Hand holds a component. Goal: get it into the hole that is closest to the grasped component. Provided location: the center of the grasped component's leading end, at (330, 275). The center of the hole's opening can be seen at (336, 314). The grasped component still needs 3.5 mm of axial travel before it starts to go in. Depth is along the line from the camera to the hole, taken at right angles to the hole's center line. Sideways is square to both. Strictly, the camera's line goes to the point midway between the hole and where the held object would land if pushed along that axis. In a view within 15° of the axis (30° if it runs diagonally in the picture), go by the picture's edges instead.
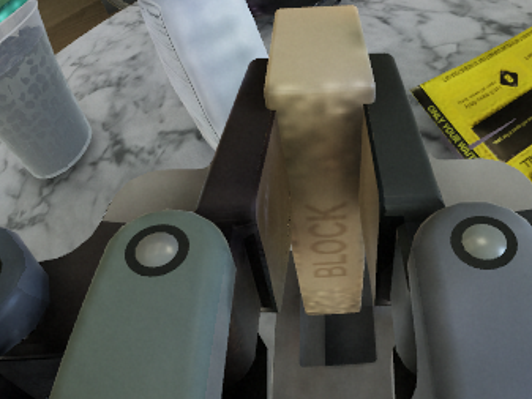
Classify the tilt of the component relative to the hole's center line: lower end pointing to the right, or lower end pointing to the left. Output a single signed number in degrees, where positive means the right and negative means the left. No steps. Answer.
-9
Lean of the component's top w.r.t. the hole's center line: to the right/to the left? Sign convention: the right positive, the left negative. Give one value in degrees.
+9
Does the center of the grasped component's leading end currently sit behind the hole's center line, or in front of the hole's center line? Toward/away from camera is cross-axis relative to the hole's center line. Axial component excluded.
Behind
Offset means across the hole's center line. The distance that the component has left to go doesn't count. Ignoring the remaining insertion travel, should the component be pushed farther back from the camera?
No.
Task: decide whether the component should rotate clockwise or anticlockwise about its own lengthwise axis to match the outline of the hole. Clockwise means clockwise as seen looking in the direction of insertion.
Clockwise
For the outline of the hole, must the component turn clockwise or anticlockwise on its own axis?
Clockwise
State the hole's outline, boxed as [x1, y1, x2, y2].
[299, 263, 377, 367]
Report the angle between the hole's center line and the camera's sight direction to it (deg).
22°
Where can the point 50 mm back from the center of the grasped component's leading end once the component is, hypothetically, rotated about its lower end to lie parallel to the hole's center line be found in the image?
(283, 165)
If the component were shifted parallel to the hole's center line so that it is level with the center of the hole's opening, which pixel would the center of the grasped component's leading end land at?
(333, 280)
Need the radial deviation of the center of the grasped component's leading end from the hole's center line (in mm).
11 mm
